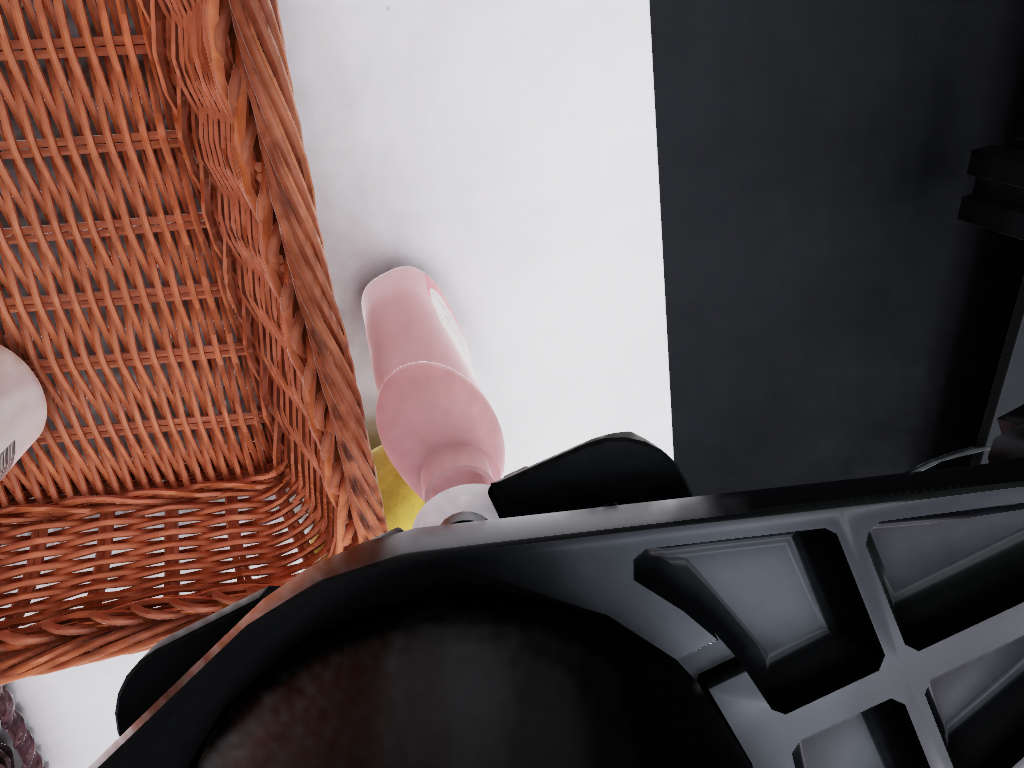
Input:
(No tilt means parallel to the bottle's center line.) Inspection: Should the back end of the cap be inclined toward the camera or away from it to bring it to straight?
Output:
The back end should be inclined 4° away from the camera.
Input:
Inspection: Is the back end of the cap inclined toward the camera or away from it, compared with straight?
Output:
The back end is inclined 4° toward the camera.
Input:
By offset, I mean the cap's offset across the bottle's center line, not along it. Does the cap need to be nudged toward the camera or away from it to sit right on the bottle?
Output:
Away from it
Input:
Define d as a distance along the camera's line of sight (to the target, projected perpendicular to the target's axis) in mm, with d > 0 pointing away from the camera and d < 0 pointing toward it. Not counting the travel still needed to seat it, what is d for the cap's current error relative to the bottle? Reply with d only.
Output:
-1
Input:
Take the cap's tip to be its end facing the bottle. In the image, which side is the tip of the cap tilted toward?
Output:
Right
